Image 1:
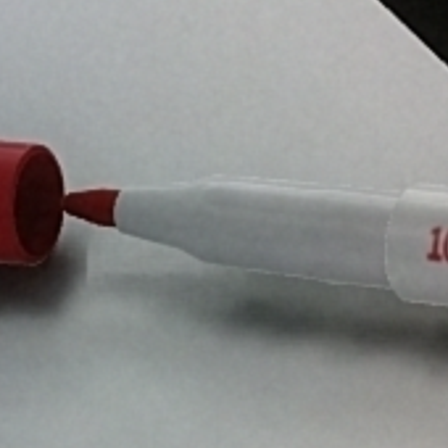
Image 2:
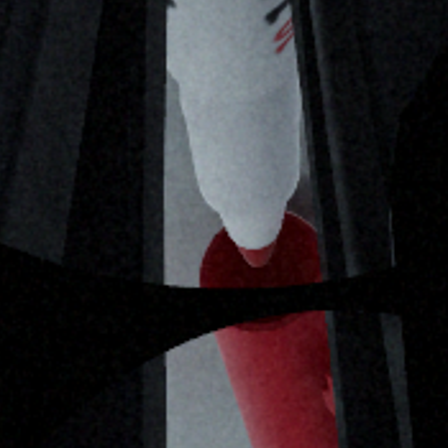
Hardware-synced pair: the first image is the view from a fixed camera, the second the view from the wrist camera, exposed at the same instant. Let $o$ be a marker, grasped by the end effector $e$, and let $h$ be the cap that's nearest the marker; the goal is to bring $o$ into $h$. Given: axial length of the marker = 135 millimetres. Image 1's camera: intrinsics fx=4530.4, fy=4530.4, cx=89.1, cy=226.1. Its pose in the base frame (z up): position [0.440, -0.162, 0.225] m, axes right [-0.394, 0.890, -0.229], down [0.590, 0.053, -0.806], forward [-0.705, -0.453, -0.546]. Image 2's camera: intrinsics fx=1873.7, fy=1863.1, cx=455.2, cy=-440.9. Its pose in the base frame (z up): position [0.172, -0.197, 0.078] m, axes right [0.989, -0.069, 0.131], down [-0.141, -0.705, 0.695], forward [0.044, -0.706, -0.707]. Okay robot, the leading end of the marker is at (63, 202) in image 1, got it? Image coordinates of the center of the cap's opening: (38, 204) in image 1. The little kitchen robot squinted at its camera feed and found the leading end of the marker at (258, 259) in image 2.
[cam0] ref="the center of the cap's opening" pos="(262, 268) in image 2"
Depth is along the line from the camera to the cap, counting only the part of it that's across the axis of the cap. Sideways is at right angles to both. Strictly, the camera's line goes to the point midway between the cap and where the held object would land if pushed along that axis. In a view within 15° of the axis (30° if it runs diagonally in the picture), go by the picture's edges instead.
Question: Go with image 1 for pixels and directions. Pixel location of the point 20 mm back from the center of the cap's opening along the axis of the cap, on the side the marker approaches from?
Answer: (241, 217)

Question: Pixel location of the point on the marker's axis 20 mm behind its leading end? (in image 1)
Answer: (257, 224)

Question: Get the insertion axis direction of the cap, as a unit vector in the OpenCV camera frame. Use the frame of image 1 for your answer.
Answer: [-0.89, -0.06, 0.45]

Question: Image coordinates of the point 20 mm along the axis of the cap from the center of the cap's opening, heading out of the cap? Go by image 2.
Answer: (225, 153)

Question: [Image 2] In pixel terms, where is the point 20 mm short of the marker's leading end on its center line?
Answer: (245, 142)

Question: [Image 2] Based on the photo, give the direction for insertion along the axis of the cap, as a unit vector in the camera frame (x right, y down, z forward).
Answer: [0.07, 0.71, 0.70]

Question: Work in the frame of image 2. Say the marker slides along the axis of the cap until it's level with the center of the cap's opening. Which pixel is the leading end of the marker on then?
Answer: (262, 273)

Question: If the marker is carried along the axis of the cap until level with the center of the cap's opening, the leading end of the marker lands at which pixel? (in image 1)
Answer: (37, 201)

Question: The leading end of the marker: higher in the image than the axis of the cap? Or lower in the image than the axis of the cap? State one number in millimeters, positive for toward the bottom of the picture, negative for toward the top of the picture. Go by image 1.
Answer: -0.3

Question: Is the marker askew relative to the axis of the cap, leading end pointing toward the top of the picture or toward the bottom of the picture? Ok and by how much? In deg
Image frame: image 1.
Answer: 2 degrees up

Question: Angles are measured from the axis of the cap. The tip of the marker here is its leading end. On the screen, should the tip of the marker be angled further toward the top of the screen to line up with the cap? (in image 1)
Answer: No

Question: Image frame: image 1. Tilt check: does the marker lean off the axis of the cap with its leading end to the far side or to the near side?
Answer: Far side

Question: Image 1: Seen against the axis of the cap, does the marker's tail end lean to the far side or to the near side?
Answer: Near side

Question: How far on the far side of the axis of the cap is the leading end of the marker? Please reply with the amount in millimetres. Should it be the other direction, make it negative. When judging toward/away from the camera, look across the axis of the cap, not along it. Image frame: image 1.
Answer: -0.2

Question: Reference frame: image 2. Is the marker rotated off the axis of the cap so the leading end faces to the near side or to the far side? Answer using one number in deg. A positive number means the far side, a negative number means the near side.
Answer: +2

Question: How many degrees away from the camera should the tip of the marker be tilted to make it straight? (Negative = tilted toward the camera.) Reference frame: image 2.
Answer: -2°
